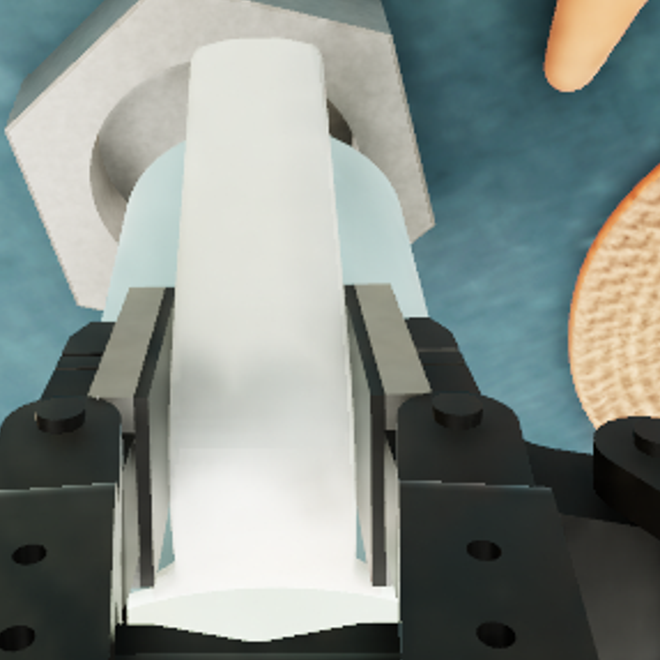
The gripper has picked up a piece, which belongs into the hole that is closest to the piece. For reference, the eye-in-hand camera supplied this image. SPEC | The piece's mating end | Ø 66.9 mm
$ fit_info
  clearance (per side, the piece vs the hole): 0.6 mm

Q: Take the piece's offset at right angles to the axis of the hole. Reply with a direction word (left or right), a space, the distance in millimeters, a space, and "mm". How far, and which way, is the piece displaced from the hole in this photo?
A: right 8.9 mm
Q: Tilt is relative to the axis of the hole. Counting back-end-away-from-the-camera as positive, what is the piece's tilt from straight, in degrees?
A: 12 degrees
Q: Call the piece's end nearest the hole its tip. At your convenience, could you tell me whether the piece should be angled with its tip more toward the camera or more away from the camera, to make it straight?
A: Away
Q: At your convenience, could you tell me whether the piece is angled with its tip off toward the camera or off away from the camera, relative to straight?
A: Toward
